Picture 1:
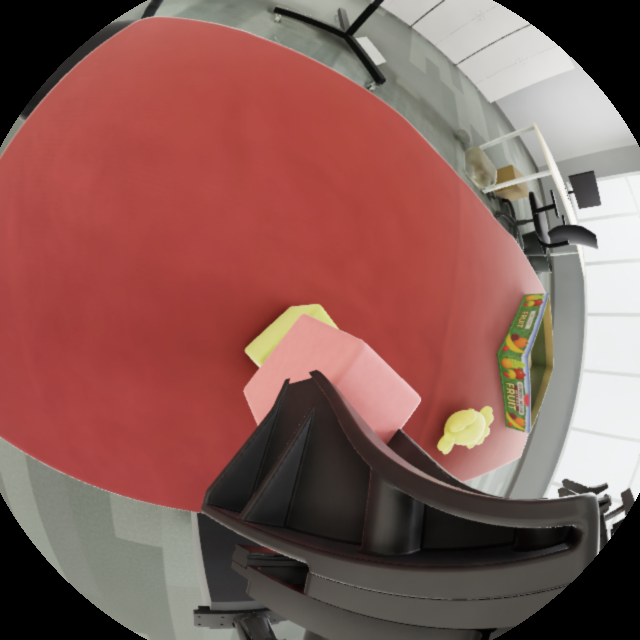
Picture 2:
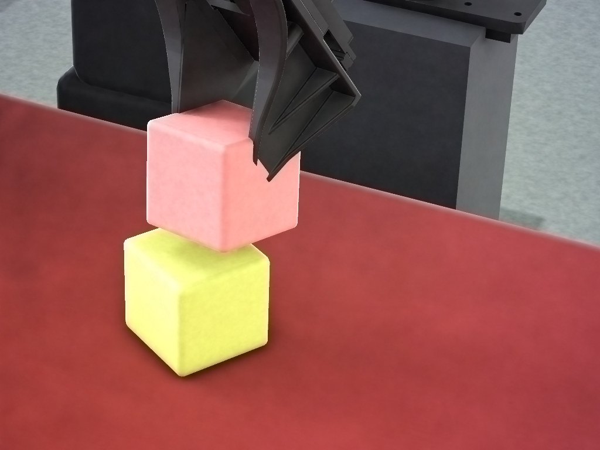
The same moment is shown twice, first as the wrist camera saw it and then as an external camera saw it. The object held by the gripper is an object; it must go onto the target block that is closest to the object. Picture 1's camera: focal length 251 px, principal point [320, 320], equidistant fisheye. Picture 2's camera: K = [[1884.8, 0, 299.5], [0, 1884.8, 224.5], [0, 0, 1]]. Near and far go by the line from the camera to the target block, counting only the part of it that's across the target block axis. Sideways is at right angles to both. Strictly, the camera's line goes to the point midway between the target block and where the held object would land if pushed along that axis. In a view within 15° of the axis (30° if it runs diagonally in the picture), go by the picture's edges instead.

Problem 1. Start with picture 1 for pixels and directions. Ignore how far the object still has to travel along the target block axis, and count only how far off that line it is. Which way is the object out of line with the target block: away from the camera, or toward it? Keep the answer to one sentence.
It is out of line toward the camera.

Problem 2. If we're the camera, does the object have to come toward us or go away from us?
away from us

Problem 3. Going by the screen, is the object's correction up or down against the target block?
The correction is up on the screen.

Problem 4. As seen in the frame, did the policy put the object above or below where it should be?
Below

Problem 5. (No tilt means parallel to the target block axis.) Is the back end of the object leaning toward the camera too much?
No

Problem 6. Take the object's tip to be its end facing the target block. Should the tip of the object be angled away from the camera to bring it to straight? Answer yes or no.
yes

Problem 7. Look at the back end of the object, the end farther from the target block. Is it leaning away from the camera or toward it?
Away

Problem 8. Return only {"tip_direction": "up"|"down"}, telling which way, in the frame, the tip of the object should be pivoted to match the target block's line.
{"tip_direction": "down"}

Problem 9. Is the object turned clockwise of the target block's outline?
No.

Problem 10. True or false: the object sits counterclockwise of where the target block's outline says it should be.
True.
